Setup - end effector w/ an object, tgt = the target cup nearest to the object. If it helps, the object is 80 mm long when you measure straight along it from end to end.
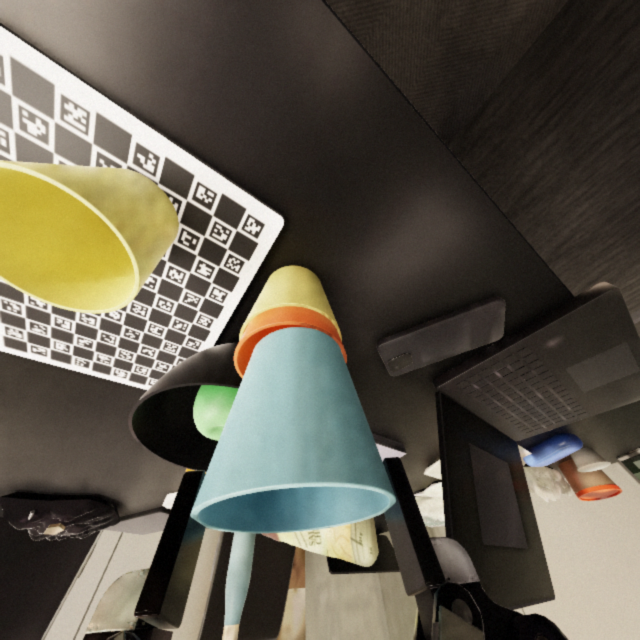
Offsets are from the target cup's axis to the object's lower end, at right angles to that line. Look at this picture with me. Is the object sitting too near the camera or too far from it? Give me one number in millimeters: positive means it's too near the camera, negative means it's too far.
+11.3 mm

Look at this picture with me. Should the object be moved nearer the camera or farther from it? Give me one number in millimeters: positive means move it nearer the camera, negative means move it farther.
-11.3 mm

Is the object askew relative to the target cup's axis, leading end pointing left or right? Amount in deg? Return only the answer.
Left, 0.8°

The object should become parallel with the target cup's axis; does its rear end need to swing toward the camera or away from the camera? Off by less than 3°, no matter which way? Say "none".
none

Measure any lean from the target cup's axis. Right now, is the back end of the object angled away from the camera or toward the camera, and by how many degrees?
Away from the camera, 1.7 degrees

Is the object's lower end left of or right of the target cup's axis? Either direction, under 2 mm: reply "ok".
Right

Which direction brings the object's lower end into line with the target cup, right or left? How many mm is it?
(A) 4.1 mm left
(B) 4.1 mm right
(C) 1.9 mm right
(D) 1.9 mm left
A

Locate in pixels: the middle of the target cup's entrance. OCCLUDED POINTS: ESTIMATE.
[291, 365]

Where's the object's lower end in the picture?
[297, 357]

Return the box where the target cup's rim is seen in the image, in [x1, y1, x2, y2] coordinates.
[237, 325, 342, 394]

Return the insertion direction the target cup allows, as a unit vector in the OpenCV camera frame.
[-0.06, -0.62, 0.78]

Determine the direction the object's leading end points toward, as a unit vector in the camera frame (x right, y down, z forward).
[-0.07, -0.65, 0.76]

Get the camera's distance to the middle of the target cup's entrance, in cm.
16.5 cm

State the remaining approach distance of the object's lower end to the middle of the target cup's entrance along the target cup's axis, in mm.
3.6 mm

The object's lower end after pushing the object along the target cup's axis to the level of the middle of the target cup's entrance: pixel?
[297, 353]

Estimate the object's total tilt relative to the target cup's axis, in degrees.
1.9°
